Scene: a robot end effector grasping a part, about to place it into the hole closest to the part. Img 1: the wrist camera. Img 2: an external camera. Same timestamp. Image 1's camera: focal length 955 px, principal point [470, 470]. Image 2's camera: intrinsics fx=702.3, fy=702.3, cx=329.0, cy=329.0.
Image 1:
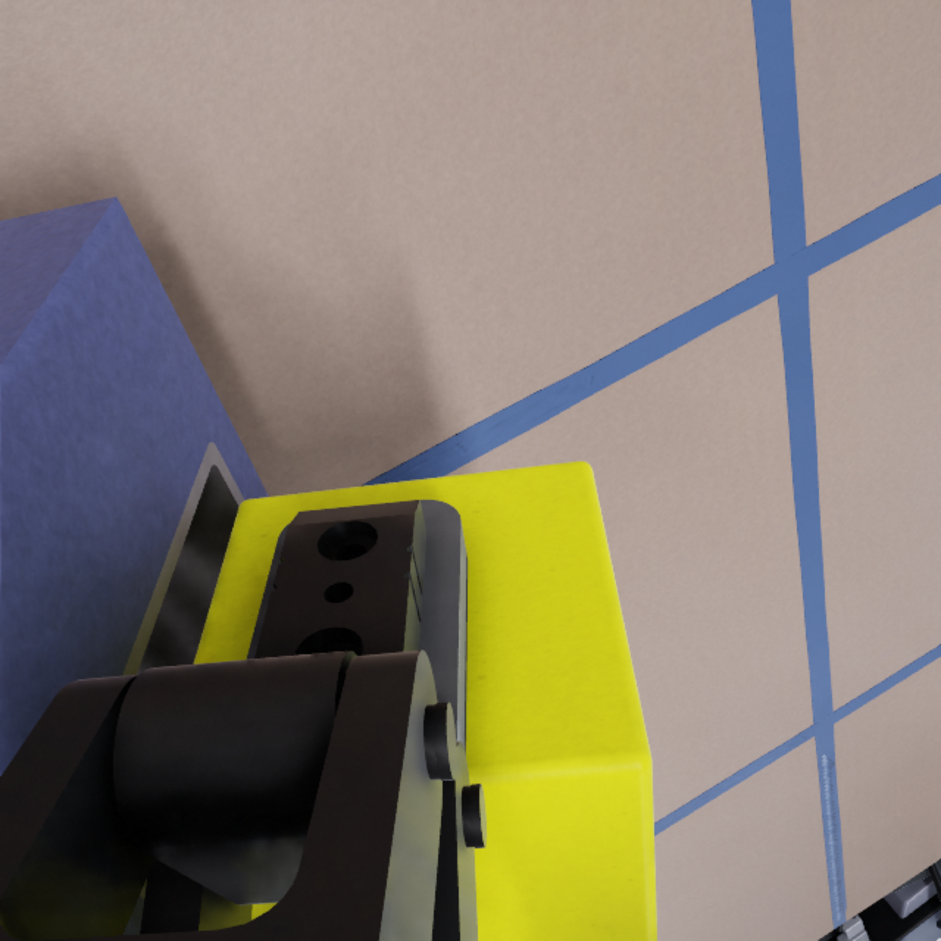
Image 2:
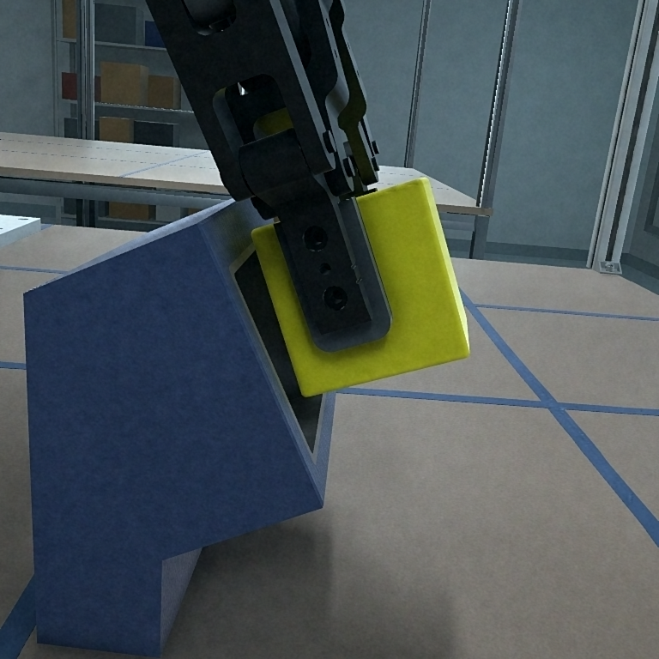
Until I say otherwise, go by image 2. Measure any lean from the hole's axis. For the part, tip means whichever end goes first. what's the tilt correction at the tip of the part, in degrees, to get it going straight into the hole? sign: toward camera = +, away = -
+4.6°

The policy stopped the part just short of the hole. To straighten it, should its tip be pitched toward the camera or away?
Its tip should be pitched toward the camera.

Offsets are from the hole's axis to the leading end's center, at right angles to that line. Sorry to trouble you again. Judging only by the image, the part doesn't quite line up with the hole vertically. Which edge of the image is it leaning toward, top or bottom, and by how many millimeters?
Top, 10.0 mm

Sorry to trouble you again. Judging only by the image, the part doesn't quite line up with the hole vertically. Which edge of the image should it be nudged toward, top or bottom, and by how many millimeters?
Bottom, 10.0 mm

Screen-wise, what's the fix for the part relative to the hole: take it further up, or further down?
Take it further down on the screen.

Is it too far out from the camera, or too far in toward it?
Too far out from the camera, 4.0 mm.

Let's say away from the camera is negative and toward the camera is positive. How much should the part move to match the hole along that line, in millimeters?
+4.0 mm

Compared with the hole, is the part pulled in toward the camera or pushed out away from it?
Pushed out

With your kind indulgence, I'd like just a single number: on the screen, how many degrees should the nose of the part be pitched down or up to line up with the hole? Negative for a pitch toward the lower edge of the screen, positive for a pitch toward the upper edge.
-5.0°
